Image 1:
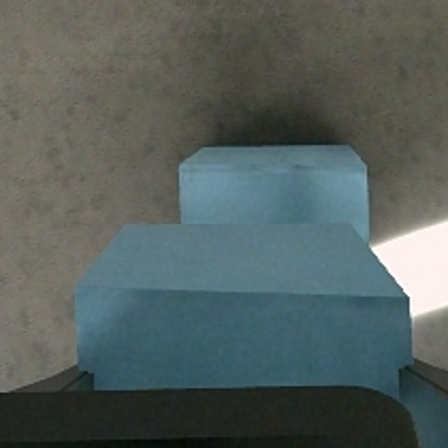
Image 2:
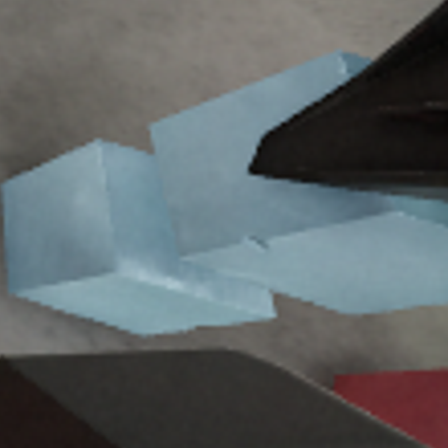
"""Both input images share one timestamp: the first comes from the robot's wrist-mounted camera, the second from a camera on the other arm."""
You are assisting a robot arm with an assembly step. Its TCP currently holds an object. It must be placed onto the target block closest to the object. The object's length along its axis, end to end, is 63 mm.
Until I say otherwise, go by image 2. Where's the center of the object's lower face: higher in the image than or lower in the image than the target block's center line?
lower
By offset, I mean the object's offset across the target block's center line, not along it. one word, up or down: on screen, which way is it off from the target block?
down
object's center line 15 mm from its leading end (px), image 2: (288, 202)
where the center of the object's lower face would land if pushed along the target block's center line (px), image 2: (163, 236)
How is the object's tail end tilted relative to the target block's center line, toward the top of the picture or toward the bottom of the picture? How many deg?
1 deg down
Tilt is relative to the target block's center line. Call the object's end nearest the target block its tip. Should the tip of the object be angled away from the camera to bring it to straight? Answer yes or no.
yes
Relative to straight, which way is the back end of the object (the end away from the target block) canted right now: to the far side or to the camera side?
Far side
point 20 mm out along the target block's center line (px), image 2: (230, 209)
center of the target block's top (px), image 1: (274, 267)
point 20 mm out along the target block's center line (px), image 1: (273, 287)
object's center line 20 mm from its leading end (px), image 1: (240, 366)
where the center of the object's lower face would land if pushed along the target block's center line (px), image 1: (247, 296)
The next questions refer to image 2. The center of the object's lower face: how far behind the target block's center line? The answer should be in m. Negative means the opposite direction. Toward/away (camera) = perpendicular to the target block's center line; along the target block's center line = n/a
-0.0122
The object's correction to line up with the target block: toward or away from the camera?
Away
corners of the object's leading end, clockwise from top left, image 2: (148, 124), (303, 172), (348, 316), (175, 260)
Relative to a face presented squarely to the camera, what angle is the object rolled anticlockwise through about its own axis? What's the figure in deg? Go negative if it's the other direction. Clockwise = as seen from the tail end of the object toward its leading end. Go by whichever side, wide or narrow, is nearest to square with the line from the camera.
-32
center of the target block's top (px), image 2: (182, 223)
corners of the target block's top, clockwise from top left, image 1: (178, 164), (367, 161), (376, 375), (183, 372)
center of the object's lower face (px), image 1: (239, 336)
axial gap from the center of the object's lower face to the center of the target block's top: 0.0322 m
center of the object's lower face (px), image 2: (242, 214)
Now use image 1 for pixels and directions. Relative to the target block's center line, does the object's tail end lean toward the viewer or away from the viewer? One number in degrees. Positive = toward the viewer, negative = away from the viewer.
2
